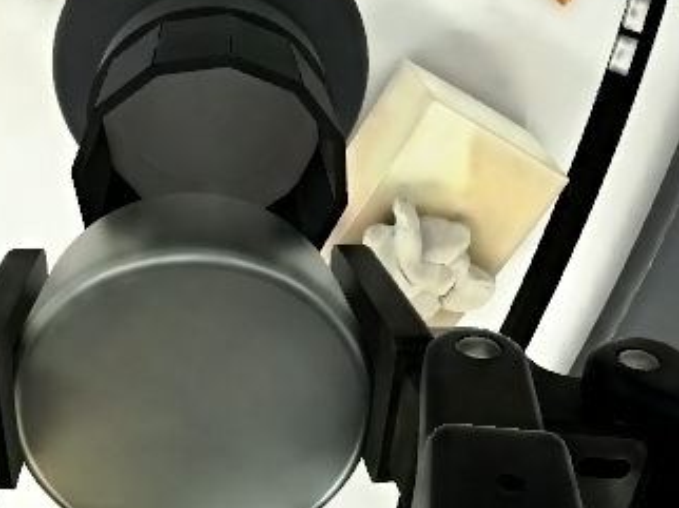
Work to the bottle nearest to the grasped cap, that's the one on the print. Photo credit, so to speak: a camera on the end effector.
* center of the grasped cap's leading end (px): [191, 343]
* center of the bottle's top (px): [211, 188]
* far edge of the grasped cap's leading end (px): [189, 468]
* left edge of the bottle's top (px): [71, 186]
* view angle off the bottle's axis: 28.8 deg
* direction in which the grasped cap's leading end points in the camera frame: [0.03, -0.27, 0.96]
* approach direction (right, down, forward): [0.04, -0.50, 0.86]
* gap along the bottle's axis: 11 mm
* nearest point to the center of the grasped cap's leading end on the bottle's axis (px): [211, 226]
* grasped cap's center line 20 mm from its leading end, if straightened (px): [188, 436]

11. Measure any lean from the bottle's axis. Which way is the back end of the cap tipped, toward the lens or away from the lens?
Toward the lens

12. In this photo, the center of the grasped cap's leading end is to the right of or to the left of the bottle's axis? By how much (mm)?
left, 3 mm

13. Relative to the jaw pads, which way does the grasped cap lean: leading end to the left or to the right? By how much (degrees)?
right, 1.9 deg

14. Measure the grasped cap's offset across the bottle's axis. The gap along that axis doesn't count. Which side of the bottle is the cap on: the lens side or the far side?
the far side

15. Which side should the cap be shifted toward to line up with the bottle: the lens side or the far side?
the lens side
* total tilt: 14.2 deg
